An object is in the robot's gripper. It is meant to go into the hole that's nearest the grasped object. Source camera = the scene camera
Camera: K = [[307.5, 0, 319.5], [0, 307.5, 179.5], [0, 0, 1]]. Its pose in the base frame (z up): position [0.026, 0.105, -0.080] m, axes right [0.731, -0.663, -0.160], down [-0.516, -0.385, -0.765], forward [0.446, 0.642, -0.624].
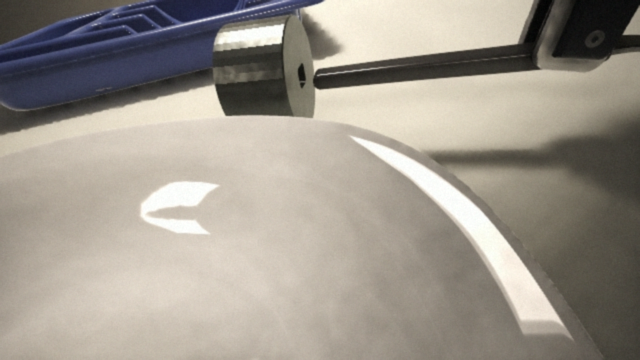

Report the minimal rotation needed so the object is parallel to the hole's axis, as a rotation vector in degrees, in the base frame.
[0, 0, -1]
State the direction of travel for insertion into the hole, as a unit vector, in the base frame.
[-0.61, 0.79, 0.00]
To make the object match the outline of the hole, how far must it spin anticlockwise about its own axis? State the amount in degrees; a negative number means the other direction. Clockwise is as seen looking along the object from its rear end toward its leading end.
-6
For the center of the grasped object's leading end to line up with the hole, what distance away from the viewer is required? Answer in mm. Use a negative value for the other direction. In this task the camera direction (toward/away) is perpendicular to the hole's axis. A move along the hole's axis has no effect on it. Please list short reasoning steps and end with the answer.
Leading end at [313, 79], hole at [302, 75]
Gap along the axis ≈ 6.4 mm
Pushed straight in, it lands at [300, 81]
Its miss has a component of 2.0 px toward the viewer
Scale that way ≈ 0.59 px/mm
Offset = 2.0 / 0.59 = 3.4 mm
Answer: 3.4
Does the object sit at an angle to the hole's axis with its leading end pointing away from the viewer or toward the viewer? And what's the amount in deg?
toward, 1 degree
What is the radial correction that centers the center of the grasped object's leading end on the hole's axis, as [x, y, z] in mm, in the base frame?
[3.1, 2.4, 0.9]
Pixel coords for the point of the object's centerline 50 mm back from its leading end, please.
[429, 68]
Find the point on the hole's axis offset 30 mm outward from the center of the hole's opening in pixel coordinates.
[366, 69]
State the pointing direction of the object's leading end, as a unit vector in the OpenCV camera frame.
[-0.97, 0.02, 0.23]
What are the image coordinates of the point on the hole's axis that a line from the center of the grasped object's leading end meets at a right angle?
[315, 74]
